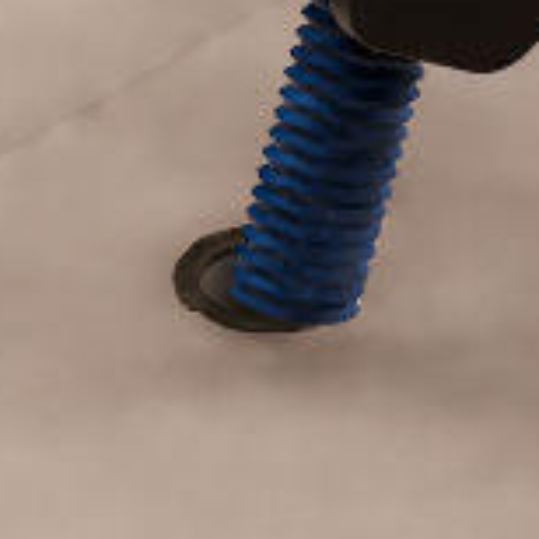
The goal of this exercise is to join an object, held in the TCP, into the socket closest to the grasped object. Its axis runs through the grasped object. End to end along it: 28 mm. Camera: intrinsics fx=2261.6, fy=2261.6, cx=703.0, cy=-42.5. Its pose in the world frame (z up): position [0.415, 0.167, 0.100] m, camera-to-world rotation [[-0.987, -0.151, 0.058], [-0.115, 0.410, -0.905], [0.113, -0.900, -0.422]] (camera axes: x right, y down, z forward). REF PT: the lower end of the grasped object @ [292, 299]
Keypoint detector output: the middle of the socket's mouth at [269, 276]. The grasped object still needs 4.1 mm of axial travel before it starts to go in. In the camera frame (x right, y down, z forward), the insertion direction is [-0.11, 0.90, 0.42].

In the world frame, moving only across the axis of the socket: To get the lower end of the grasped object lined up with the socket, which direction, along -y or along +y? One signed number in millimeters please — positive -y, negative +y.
+8
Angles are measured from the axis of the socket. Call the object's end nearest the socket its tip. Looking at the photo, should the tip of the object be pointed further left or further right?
It should be pointed further right.
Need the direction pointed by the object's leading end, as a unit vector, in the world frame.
[0.14, 0.31, -0.94]
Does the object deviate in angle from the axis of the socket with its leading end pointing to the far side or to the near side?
Near side
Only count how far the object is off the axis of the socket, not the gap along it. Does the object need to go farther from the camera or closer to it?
Farther from the camera, by 8 mm.
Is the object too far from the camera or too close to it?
Too close to the camera, by 8 mm.
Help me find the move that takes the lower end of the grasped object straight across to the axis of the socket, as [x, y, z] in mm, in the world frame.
[3.6, -7.8, 0.0]
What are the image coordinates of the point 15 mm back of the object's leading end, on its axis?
[354, 67]
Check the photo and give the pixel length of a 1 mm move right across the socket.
15.6
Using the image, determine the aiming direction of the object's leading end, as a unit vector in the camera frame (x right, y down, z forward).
[-0.27, 0.95, 0.13]
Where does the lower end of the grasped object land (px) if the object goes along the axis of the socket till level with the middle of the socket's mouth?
[289, 353]
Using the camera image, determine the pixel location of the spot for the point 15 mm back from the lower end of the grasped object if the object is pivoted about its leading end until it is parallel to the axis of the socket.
[301, 84]
